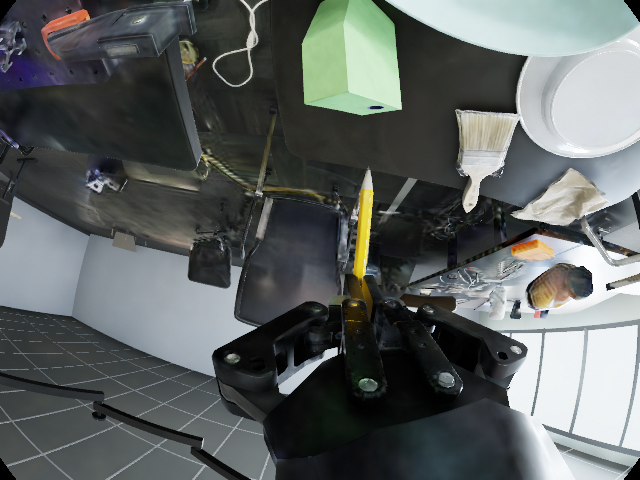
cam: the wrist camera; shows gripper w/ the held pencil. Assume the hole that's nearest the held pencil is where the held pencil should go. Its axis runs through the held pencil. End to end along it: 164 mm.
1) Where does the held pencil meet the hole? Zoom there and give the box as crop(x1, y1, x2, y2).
crop(290, 60, 450, 220)
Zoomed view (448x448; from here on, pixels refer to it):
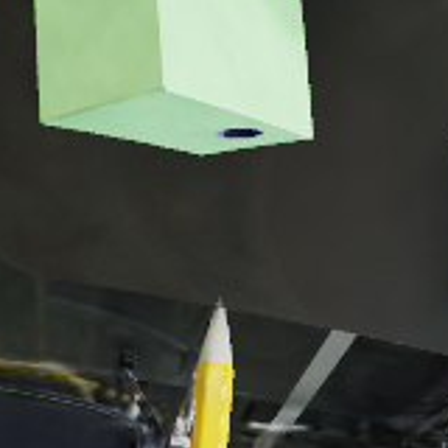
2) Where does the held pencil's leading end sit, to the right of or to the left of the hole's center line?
left
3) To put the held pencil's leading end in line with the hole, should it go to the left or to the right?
right
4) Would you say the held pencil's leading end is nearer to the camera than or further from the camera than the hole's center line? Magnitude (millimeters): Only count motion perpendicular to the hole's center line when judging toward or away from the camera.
Can't tell exactly from this view: probably between 5.0 mm nearer and 7.0 mm further. A closer look or another angle would help.
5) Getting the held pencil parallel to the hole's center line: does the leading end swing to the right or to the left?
left
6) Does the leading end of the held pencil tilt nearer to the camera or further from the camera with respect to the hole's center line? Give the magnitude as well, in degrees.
0°
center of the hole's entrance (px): [239, 133]
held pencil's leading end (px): [220, 296]
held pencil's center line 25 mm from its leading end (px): [211, 415]
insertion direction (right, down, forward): [-0.05, -0.96, -0.26]
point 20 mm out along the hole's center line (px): [244, 229]
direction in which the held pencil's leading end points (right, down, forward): [0.05, -0.96, -0.29]
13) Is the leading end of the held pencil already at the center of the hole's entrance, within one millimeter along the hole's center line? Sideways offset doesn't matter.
no
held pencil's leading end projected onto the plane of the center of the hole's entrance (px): [213, 137]
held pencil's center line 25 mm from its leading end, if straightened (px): [223, 416]
